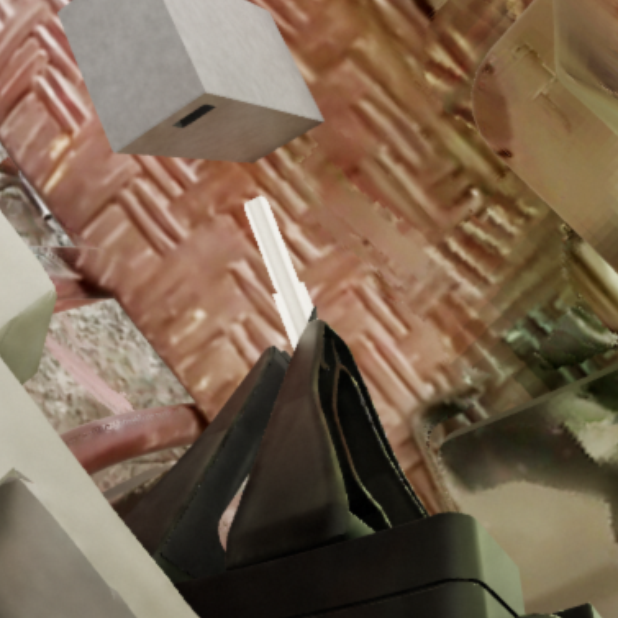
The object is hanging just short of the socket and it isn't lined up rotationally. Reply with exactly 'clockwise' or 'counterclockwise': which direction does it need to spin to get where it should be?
counterclockwise

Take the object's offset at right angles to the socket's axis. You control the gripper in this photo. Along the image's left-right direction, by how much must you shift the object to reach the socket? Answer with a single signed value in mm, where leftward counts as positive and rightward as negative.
+5 mm

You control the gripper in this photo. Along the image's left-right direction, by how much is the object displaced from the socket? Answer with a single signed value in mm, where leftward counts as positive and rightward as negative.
-5 mm

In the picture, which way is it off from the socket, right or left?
right

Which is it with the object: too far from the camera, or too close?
Too far from the camera, 4 mm.

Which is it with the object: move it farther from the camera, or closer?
Move it closer to the camera, 4 mm.

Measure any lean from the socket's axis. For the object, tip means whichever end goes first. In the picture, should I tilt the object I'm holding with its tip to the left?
Yes

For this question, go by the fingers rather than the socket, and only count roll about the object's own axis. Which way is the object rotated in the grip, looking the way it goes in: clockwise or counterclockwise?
clockwise

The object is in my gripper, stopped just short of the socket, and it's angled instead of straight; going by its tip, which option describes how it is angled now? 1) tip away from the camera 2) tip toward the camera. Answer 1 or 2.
1

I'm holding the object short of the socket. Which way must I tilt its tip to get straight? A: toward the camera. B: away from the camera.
A

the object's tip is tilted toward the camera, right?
no
